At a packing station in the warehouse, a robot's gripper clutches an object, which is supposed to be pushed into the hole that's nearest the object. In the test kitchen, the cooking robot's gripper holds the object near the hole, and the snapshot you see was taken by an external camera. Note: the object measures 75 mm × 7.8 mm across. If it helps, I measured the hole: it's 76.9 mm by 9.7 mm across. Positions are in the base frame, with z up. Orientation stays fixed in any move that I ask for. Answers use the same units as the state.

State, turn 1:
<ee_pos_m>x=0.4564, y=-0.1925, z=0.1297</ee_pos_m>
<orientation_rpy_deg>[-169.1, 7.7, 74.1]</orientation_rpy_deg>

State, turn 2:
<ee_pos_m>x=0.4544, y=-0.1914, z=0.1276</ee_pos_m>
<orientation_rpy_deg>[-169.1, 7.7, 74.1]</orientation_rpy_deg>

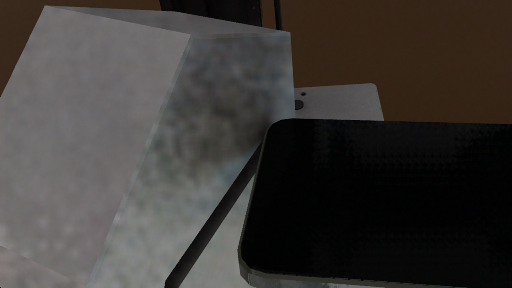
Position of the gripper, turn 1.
x=0.4564, y=-0.1925, z=0.1297
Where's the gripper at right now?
x=0.4544, y=-0.1914, z=0.1276
